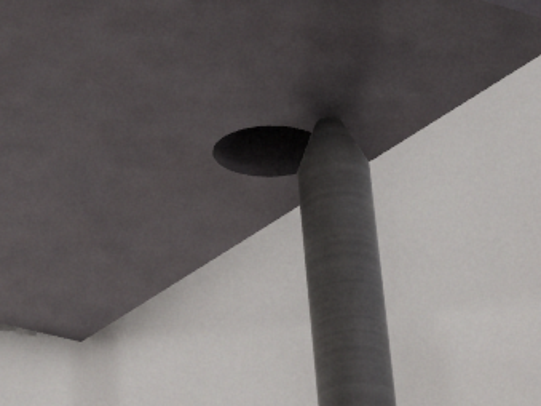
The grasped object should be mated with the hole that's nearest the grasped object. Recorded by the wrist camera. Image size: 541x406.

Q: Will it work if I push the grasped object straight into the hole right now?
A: No. Swing the grasped object's back end 6° to the left, pivoting on its leading end. Move the grasped object 5.0 mm to the left and 6.7 mm away from the viewer. Then guide it straight in.

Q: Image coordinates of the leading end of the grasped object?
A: x=328, y=120

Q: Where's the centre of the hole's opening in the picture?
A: x=269, y=152

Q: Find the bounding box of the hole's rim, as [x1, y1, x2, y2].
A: [212, 125, 327, 176]

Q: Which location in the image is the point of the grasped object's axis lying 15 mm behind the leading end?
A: x=343, y=272

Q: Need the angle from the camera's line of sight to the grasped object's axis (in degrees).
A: 60

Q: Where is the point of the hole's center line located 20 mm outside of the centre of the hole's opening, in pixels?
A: x=261, y=349

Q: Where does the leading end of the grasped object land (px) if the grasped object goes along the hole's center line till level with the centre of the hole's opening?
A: x=328, y=116

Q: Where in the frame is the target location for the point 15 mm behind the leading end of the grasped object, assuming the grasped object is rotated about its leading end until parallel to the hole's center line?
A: x=323, y=275
